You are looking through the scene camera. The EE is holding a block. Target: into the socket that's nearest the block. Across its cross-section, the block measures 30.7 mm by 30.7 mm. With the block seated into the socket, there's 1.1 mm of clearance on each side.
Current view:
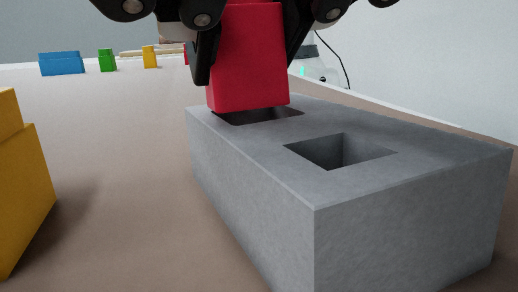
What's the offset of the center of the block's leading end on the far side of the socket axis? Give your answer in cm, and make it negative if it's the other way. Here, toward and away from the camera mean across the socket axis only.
-0.10
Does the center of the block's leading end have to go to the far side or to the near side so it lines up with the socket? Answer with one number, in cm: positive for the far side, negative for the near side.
0.10
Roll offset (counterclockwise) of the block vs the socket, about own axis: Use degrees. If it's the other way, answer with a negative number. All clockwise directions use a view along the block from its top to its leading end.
-8
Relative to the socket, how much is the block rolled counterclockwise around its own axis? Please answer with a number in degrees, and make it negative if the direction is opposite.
-8
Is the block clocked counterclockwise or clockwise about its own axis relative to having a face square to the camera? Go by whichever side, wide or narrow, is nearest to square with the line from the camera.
counterclockwise
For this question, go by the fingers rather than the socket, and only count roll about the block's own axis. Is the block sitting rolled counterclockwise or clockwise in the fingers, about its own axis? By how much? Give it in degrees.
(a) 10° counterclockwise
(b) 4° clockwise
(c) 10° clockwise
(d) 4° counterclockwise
b
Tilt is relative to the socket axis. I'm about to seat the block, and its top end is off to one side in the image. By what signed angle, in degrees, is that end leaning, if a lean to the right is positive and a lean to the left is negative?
-2°
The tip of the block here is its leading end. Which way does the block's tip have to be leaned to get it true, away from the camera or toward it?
Away
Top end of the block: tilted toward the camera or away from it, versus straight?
Away
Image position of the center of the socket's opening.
[255, 112]
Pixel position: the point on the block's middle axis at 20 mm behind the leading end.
[241, 57]
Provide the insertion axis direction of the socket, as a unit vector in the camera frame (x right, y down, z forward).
[0.06, 0.94, 0.32]
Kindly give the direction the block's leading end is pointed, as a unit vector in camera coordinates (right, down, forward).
[0.09, 0.97, 0.23]
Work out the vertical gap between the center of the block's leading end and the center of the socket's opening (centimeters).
0.34
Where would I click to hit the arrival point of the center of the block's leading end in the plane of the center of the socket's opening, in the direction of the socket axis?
[246, 113]
